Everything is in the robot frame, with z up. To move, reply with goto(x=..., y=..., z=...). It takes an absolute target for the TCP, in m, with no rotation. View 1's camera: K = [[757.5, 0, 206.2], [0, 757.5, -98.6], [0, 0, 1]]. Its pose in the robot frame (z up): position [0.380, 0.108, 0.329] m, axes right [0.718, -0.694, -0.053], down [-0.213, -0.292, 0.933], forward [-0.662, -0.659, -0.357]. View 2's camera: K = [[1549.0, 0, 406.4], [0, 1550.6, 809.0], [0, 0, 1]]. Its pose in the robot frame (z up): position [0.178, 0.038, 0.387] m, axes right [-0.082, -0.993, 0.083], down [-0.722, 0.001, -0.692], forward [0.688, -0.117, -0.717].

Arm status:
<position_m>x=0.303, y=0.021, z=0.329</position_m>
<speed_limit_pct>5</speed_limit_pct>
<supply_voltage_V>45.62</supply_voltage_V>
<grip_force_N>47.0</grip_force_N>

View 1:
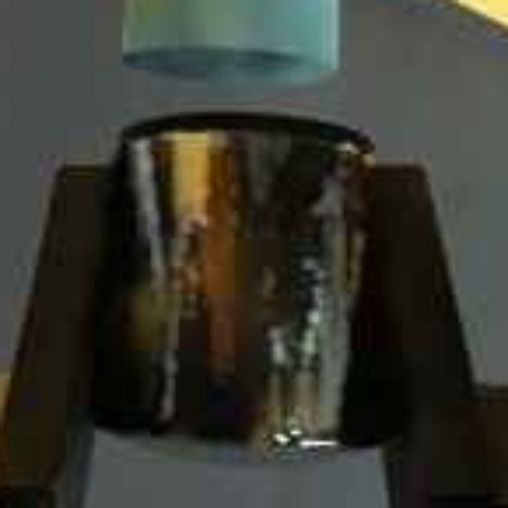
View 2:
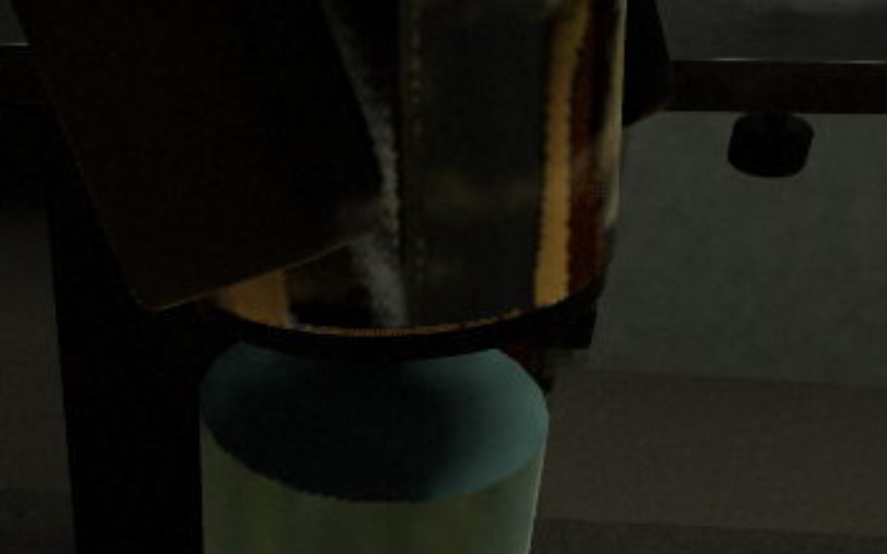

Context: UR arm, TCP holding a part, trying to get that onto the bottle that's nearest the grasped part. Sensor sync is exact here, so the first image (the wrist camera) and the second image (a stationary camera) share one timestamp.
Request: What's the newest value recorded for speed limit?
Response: 5%

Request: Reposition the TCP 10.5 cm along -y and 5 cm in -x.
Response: goto(x=0.253, y=-0.084, z=0.329)
